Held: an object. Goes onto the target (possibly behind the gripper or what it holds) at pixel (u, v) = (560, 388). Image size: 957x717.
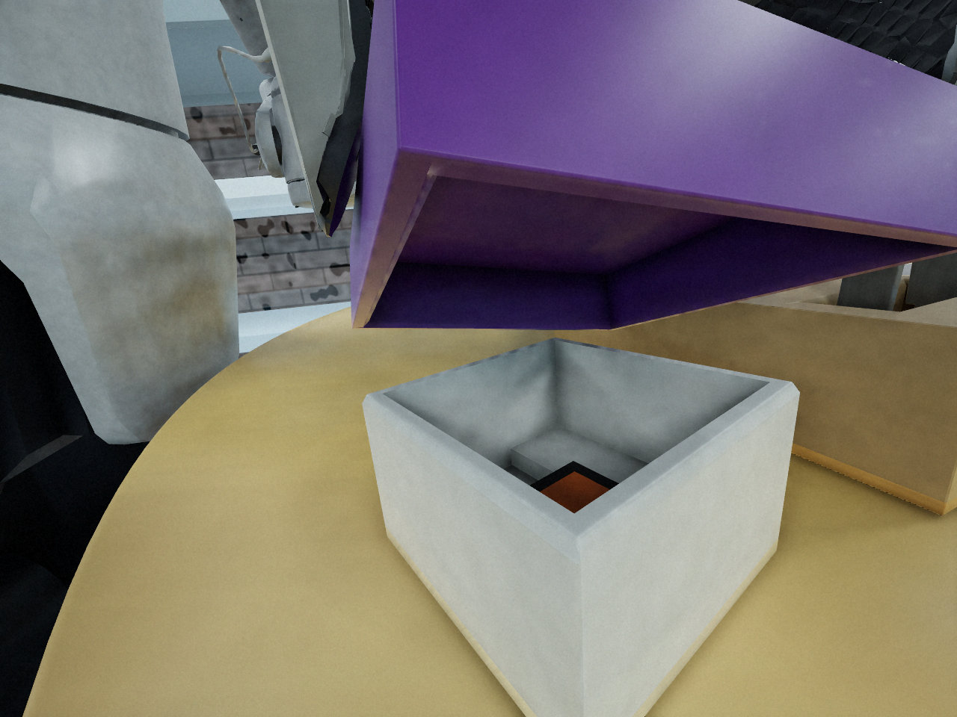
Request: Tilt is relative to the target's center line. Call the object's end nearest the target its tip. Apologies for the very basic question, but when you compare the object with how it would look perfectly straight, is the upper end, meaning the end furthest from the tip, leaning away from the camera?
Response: Yes
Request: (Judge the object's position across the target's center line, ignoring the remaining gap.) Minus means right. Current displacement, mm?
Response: -3.0 mm
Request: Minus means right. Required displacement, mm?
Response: 3.0 mm
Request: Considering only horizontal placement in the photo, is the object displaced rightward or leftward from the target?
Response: It's displaced rightward.
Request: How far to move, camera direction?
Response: 7.0 mm away from the camera.
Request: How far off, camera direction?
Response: 7.0 mm too close to the camera.
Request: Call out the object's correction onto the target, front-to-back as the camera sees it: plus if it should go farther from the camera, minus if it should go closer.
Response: +7.0 mm
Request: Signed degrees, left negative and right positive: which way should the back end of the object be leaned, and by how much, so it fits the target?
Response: +2°
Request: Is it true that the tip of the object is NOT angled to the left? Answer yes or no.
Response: yes
